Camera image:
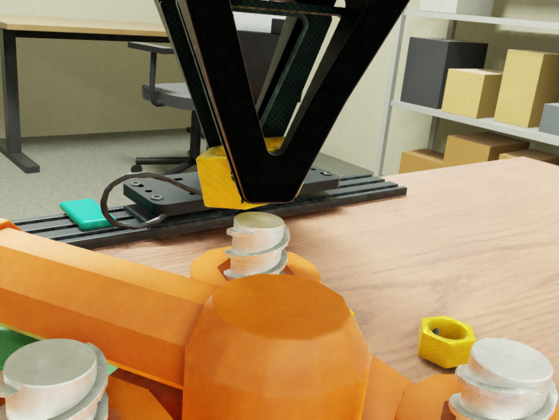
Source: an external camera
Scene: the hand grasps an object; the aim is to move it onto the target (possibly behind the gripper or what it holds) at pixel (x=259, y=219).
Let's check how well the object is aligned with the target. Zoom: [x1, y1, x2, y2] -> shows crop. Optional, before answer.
[170, 140, 310, 280]
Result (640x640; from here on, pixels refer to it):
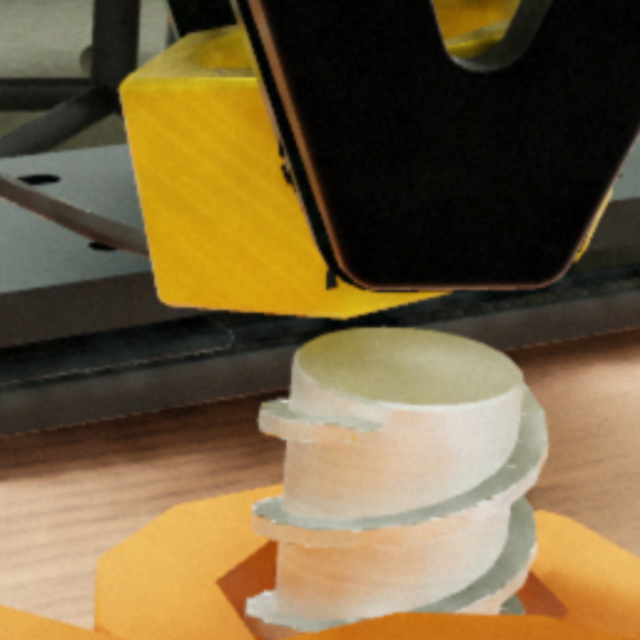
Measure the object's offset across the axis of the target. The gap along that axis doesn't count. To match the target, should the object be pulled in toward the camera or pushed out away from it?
Pulled in
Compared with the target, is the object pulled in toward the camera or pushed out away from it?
Pushed out
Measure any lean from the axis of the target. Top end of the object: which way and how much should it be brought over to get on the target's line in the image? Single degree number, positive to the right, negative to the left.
13.7°
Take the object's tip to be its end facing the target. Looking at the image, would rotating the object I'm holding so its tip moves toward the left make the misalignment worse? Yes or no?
No
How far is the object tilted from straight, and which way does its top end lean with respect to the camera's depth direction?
3.8 degrees, top end away from the camera
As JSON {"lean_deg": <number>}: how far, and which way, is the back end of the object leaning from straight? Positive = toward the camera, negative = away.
{"lean_deg": -3.8}
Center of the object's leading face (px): (392, 252)
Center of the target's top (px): (409, 364)
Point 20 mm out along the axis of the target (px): (432, 82)
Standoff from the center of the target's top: 5.8 mm
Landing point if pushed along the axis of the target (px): (386, 330)
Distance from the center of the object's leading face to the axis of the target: 6.8 mm
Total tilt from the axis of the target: 14.2°
